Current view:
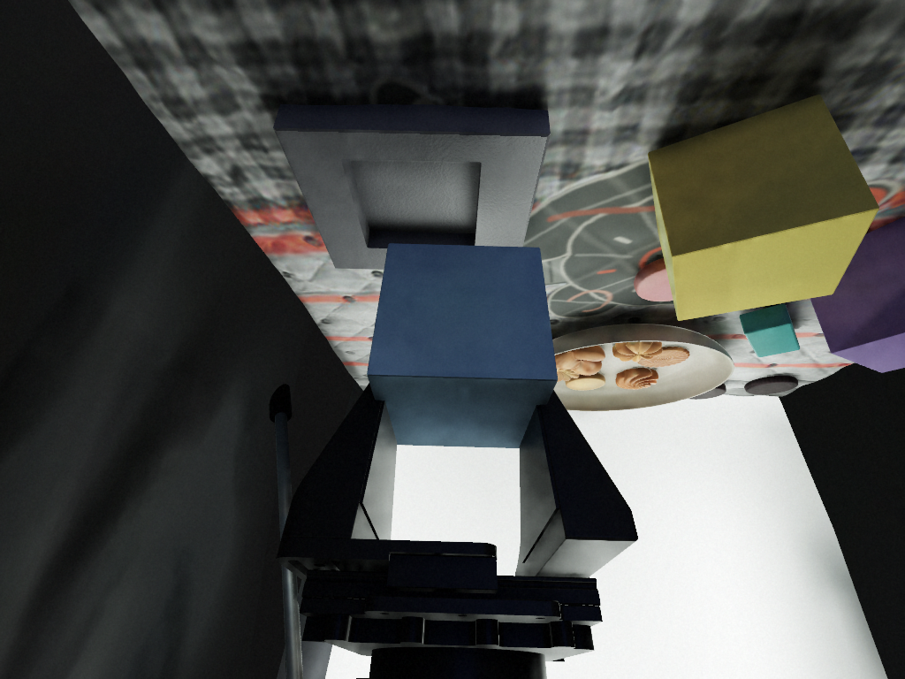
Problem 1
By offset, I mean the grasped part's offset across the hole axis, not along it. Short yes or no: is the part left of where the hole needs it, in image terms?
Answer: No

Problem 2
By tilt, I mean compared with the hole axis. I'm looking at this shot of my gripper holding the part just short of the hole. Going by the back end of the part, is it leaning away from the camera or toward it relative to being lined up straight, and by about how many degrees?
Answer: Toward the camera, 9.8°

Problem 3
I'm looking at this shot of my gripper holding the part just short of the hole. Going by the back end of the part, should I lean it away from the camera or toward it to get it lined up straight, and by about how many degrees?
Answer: Away from the camera, 9.8°
